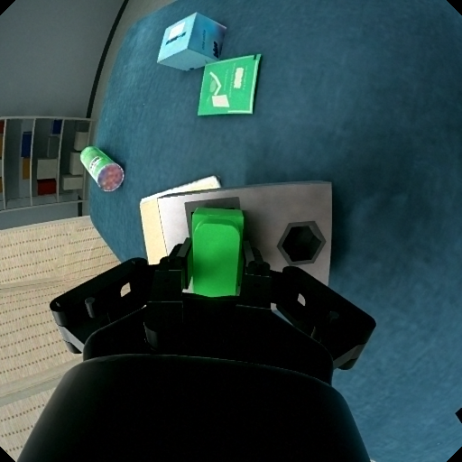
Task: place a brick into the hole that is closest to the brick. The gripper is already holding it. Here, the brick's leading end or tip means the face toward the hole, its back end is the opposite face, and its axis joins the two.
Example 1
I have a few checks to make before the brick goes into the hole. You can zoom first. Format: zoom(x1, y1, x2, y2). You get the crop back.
zoom(140, 160, 310, 330)
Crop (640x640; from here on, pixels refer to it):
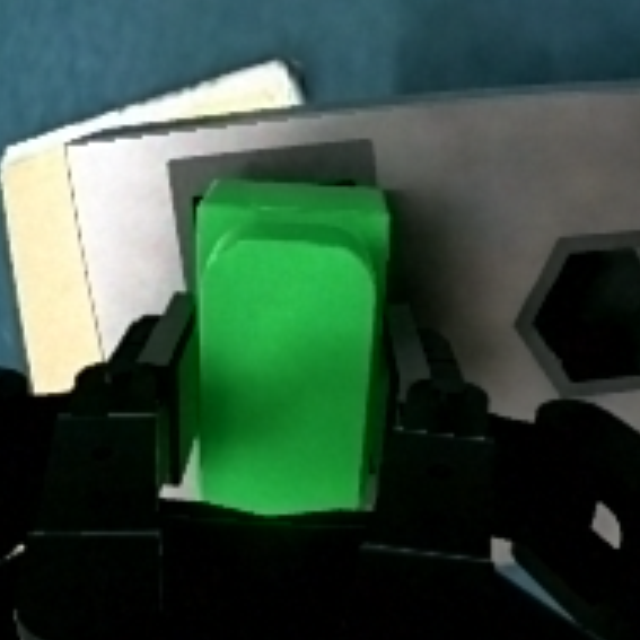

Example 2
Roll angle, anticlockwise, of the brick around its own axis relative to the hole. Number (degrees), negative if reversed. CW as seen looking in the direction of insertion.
-9

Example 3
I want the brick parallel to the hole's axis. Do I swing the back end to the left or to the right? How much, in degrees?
4° left

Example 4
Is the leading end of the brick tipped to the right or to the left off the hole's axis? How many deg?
4° left

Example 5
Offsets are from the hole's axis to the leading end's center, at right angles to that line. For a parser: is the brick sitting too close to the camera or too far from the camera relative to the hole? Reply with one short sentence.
It is too close to the camera.
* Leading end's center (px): [290, 340]
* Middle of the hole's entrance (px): [291, 343]
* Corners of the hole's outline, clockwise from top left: [190, 196], [356, 180], [384, 474], [236, 482]
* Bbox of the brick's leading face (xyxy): [210, 179, 381, 479]
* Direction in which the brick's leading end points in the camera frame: [-0.03, -0.28, 0.96]
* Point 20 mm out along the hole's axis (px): [279, 382]
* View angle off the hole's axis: 22°
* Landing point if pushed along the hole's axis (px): [291, 334]
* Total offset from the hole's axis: 1.9 mm
